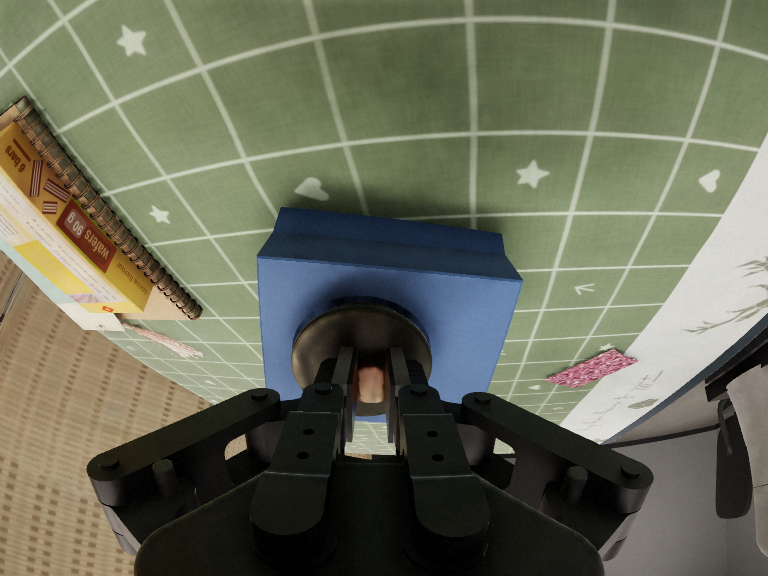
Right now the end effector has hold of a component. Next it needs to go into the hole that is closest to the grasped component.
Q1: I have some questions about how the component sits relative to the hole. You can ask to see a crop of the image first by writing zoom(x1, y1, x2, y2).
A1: zoom(250, 200, 510, 460)
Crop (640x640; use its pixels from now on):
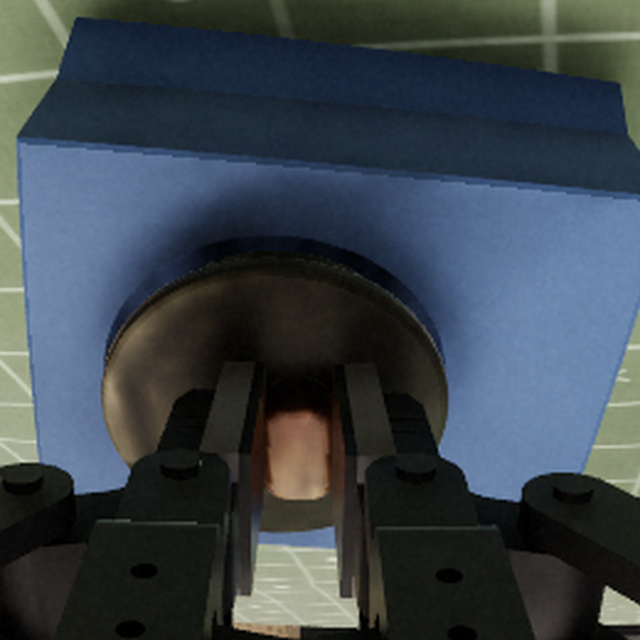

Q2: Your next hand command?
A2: Shift the component 4.7 mm farther from the camera. Then slide it straight in.
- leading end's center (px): [276, 366]
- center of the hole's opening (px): [274, 385]
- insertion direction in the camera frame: [-0.01, -0.47, 0.88]

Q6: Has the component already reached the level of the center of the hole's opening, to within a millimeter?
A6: yes
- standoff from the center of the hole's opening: 0.3 mm
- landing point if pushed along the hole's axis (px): [276, 365]
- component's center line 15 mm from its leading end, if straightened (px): [273, 419]
